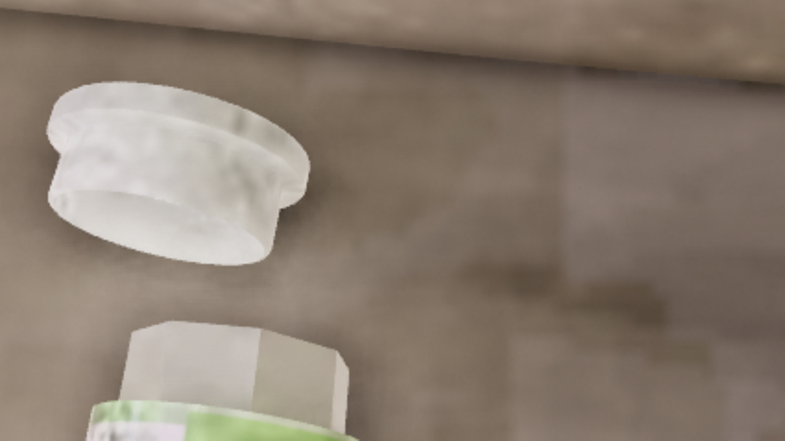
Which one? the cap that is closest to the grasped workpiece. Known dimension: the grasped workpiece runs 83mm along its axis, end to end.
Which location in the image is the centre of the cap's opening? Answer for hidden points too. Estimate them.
[159, 228]

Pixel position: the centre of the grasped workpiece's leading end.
[241, 350]

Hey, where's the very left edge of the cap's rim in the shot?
[52, 204]

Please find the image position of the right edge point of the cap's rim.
[266, 252]

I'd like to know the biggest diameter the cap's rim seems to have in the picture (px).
217

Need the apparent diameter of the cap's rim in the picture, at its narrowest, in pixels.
54

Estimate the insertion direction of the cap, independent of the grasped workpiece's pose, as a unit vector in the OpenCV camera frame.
[0.20, -0.87, 0.44]

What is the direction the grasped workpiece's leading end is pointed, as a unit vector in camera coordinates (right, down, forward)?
[0.14, -0.85, 0.50]

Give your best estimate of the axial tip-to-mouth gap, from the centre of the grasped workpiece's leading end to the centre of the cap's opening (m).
0.0134

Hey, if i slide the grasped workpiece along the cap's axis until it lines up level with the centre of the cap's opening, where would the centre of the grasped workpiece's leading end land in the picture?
[264, 231]

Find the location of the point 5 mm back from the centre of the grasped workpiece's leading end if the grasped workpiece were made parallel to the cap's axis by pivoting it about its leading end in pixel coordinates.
[232, 399]

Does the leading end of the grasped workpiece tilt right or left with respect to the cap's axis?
Left

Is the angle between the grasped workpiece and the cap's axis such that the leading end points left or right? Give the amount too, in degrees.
3.5° left

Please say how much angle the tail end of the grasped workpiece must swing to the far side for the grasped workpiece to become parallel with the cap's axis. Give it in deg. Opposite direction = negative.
3.9

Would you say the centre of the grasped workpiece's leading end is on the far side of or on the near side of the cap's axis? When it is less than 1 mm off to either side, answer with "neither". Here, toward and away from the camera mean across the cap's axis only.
Near side

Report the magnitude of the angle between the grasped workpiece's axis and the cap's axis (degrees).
5.3
